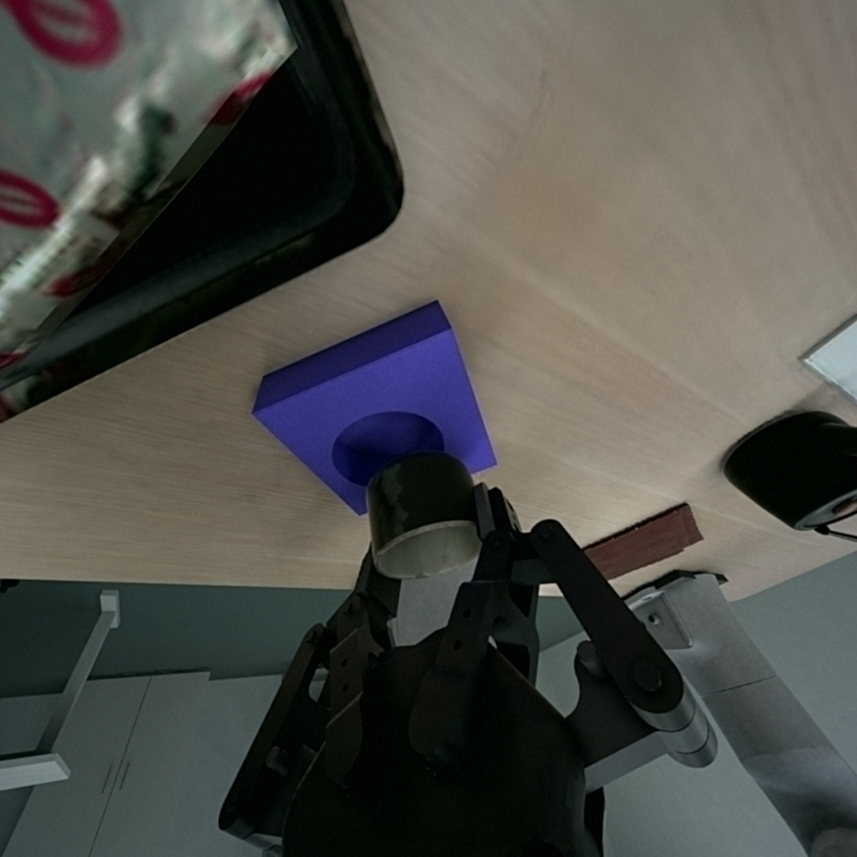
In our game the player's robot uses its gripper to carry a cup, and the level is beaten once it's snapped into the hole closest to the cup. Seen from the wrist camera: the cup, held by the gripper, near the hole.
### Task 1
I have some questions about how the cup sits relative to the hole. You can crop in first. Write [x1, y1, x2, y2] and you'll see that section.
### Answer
[240, 330, 530, 620]
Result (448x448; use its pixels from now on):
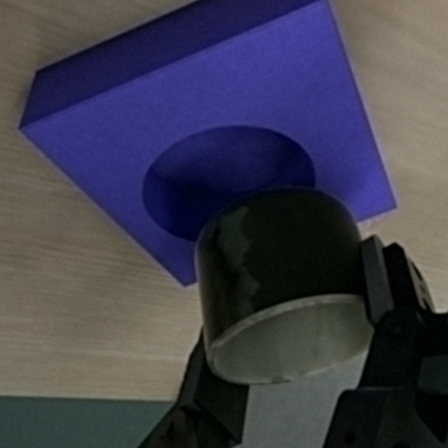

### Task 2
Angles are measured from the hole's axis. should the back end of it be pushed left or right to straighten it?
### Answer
left

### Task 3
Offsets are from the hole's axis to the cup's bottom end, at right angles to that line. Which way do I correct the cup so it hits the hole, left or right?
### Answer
left

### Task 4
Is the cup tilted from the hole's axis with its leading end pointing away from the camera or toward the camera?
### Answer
toward

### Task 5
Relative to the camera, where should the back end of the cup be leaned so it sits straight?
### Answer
Toward the camera

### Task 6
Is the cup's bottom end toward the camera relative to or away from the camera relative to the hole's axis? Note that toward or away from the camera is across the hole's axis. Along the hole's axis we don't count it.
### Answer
away

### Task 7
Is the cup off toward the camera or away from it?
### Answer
away

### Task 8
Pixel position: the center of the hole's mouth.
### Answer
(231, 191)

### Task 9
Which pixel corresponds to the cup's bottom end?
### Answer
(273, 229)

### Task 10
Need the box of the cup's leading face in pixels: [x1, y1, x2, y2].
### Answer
[201, 183, 342, 269]

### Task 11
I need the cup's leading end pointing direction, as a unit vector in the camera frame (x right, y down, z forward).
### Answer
[-0.21, -0.71, 0.67]

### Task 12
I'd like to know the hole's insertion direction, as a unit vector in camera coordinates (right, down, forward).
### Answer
[-0.18, -0.68, 0.71]

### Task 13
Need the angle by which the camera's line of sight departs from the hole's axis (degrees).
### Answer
48 deg

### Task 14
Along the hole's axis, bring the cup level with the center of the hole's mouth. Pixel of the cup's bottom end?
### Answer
(269, 209)

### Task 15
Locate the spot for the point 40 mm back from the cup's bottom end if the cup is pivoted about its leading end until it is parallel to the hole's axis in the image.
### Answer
(294, 332)

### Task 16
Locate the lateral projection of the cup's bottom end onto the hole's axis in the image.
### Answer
(234, 212)
